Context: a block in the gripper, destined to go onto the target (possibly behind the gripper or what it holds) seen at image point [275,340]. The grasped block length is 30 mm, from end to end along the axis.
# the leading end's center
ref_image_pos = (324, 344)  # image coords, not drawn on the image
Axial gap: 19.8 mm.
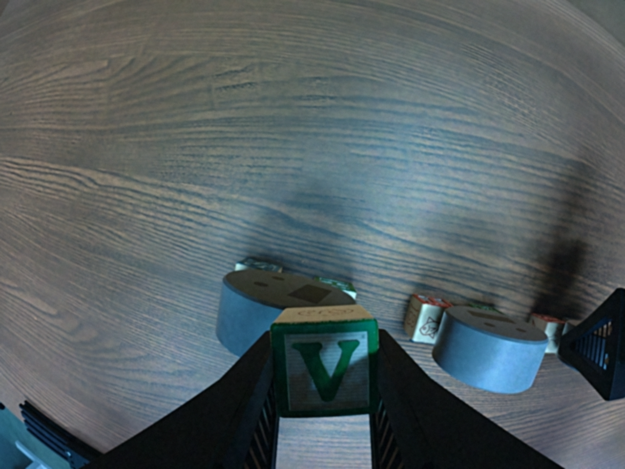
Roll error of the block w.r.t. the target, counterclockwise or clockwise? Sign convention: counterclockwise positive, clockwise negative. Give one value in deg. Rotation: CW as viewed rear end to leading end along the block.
15

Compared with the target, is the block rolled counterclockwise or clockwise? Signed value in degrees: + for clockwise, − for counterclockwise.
-15

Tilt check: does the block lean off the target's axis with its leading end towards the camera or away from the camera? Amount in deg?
away, 9 degrees

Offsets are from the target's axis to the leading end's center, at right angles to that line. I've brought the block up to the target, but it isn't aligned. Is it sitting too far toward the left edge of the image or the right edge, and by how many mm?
The right edge, 19.7 mm

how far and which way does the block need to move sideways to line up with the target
19.7 mm left

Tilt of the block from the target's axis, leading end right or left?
right

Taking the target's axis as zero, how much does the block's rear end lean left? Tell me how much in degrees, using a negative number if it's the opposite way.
2

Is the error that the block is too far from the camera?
No

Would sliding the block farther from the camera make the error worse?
No
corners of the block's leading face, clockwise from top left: (282, 307), (362, 303), (364, 378), (287, 382)
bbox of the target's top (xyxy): [252, 303, 301, 374]
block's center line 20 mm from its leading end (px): (325, 361)
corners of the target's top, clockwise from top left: (262, 303), (301, 311), (288, 374), (252, 366)
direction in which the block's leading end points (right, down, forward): [0.03, 0.11, 0.99]
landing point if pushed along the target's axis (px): (324, 326)
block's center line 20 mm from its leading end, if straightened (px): (325, 370)
